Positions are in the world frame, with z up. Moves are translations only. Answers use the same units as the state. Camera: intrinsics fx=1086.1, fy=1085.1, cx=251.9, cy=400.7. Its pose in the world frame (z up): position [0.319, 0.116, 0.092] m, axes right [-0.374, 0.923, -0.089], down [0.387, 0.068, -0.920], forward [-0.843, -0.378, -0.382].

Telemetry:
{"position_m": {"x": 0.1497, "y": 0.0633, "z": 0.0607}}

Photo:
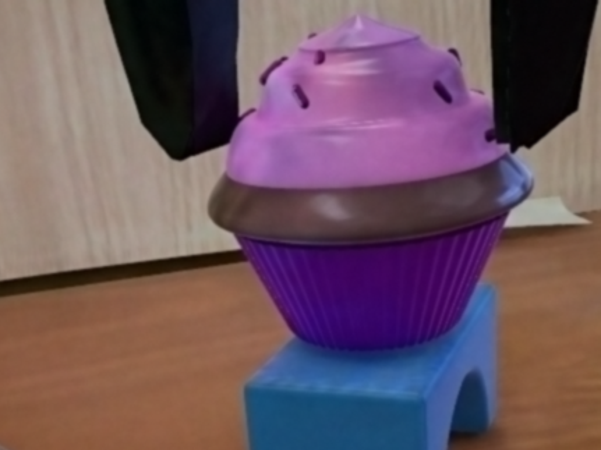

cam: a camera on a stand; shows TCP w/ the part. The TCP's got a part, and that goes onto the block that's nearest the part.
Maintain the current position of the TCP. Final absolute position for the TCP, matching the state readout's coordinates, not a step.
{"x": 0.1497, "y": 0.0633, "z": 0.0607}
